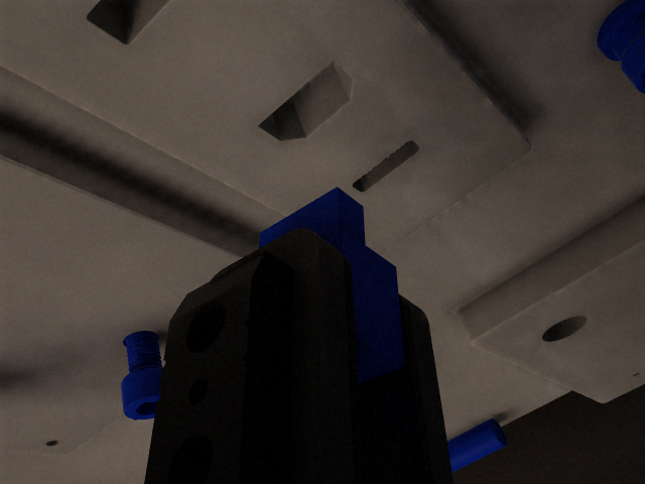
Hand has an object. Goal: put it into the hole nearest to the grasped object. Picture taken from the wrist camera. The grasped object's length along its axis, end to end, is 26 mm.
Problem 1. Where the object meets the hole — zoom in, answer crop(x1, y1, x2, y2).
crop(120, 0, 470, 350)
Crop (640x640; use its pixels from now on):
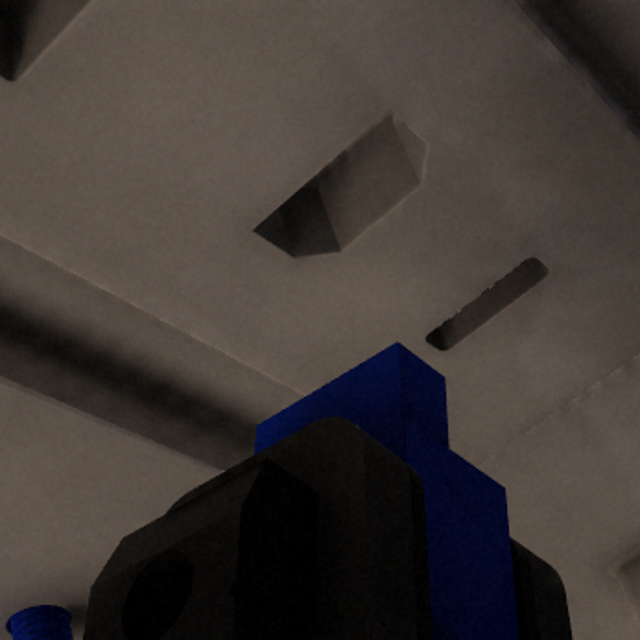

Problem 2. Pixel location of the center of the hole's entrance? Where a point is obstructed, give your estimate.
[350, 197]

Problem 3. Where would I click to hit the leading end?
[356, 408]

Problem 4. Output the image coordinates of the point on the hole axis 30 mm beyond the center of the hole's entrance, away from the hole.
[439, 422]

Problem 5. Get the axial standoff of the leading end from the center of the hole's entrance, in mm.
28.2

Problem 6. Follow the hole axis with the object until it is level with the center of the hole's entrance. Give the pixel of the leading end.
[282, 194]

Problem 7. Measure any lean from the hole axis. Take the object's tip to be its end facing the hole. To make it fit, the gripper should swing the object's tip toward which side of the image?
Left

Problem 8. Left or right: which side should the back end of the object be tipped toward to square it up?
Right

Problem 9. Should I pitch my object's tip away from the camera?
No.

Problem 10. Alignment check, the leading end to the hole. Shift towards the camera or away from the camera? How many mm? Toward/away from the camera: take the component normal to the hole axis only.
3.7 mm away

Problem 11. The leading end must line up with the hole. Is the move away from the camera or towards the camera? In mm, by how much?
3.7 mm away
